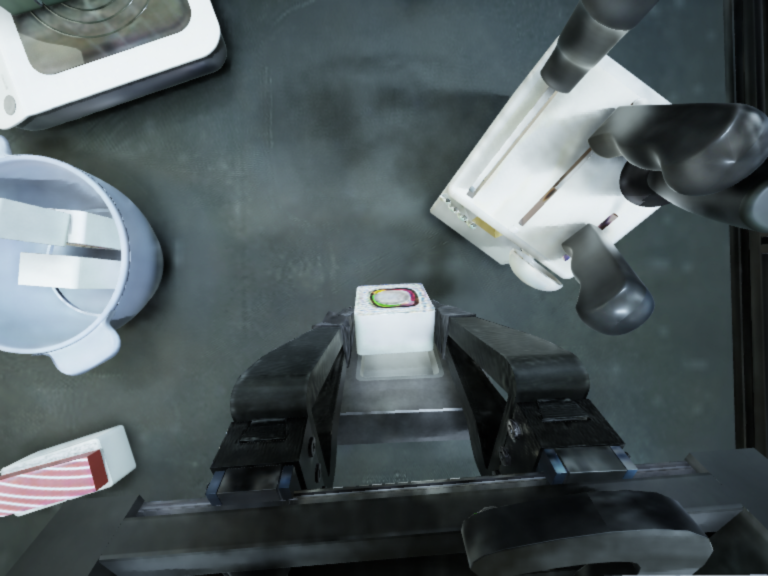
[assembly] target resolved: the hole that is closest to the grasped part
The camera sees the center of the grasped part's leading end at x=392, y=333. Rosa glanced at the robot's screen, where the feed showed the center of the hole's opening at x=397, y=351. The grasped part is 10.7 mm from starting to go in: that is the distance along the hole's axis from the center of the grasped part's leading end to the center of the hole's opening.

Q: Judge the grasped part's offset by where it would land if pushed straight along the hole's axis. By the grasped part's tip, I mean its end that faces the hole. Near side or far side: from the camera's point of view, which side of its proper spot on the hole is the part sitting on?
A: Far side
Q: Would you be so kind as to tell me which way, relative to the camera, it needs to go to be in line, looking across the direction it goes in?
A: Toward the camera
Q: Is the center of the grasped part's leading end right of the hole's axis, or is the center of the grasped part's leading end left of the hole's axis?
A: Left
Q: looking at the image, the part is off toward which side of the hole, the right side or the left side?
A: the left side
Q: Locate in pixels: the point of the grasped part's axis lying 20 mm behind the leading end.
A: x=392, y=300
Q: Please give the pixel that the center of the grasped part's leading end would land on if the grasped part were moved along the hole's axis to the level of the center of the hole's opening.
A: x=392, y=349
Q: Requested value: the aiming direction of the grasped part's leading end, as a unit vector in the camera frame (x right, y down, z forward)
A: [0.02, 0.92, 0.39]
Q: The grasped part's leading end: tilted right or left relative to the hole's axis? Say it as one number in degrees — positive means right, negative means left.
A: 0
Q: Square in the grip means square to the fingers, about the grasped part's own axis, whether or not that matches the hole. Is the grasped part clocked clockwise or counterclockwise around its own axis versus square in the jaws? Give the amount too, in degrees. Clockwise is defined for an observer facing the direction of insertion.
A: Counterclockwise, 1°
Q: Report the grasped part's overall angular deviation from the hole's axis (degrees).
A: 1°
